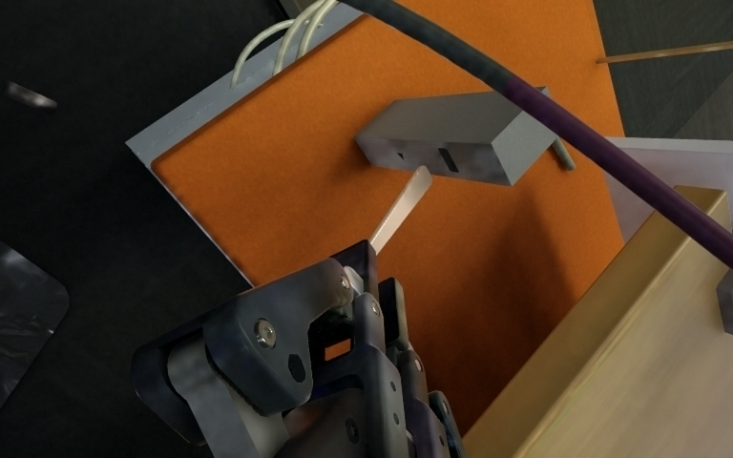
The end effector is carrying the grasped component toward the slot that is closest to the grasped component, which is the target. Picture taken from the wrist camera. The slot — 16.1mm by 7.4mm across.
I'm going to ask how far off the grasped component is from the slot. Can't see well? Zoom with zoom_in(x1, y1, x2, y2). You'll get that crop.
zoom_in(370, 140, 480, 250)
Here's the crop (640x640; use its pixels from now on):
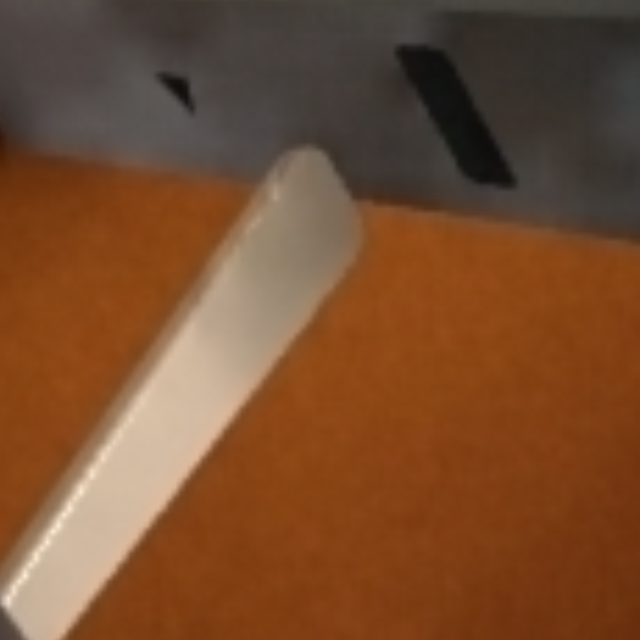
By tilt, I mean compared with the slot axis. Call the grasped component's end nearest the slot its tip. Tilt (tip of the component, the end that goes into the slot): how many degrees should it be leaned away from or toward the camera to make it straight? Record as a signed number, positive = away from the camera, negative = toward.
-18°
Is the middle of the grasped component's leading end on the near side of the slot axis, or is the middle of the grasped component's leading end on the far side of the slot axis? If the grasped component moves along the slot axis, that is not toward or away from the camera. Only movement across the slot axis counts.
far side
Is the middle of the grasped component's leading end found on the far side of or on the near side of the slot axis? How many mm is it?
far side, 3.0 mm
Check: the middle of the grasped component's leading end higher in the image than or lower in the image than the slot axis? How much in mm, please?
higher, 3.3 mm
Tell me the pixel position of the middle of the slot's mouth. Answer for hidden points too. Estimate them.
(455, 117)
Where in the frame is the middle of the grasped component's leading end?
(333, 186)
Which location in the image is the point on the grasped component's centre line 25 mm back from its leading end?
(204, 364)
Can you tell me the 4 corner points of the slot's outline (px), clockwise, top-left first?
(389, 44), (443, 47), (521, 189), (467, 182)
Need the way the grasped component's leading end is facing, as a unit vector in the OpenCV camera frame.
[0.51, -0.67, 0.53]
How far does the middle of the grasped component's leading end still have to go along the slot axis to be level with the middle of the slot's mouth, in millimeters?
11.8 mm
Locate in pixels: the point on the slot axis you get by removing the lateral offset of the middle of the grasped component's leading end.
(370, 202)
